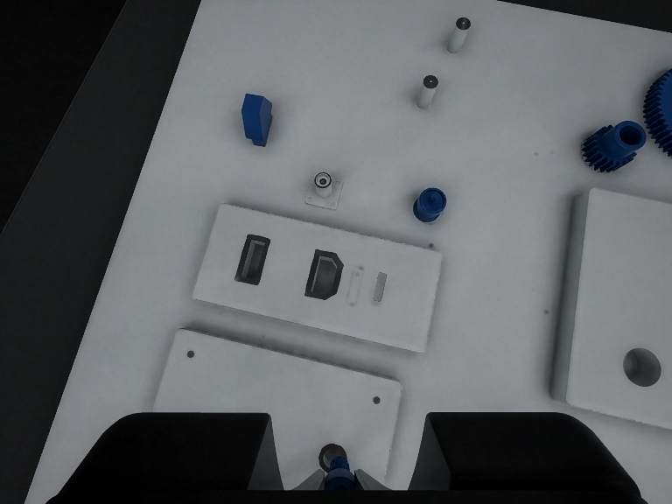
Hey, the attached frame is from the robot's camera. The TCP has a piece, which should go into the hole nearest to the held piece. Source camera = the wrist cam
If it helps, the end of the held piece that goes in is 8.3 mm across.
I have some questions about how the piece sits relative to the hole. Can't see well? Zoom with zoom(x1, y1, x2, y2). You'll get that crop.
zoom(280, 404, 380, 504)
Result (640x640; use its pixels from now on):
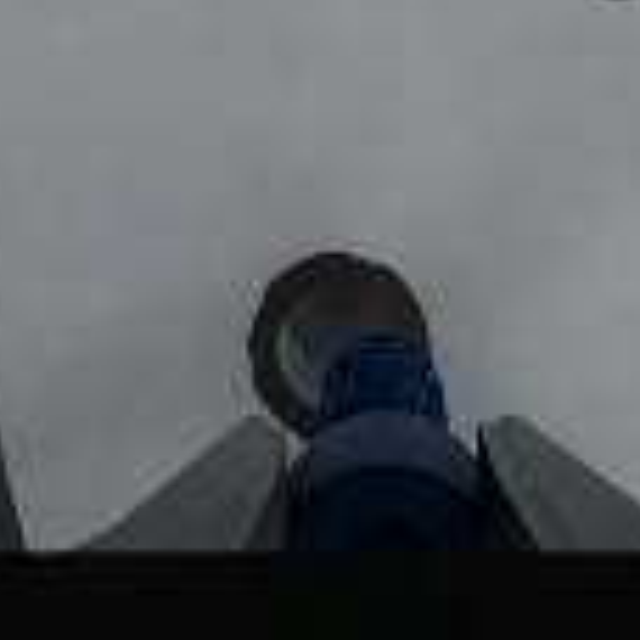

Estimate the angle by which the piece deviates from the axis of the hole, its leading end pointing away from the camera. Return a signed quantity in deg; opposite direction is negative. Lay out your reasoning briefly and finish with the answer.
Leading end at (382, 398)
20 mm back along its center line: (386, 524)
If it were straight, that would be at (381, 521)
The difference has a component of 3.2 px farther from the camera
At about 18.9 px/mm, that's 3.2 / 18.9 = 0.2 mm
Its back end leans asin(0.2 / 20) = 1° that way, so its leading end points closer to the camera
=> -1

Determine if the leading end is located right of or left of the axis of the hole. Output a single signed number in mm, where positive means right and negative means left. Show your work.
Leading end at (382, 398), hole at (339, 350)
Gap along the axis ≈ 9.8 mm
Pushed straight in, it lands at (382, 347)
Its miss has a component of 42.3 px right
Scale that way ≈ 14.23 px/mm
Offset = 42.3 / 14.23 = 3.0 mm
=> 3.0

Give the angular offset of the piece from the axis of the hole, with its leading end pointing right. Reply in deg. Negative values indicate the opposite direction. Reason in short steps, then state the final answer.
Leading end at (382, 398)
20 mm back along its center line: (386, 524)
If it were straight, that would be at (381, 521)
The difference has a component of 4.7 px right
At about 17.18 px/mm, that's 4.7 / 17.18 = 0.3 mm
Its back end leans asin(0.3 / 20) = 1° that way, so its leading end points left
=> -1
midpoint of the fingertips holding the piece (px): (371, 482)
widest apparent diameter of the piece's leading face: 136 px
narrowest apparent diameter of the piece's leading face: 124 px
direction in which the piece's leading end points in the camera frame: [0.00, 0.19, 0.98]
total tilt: 1°
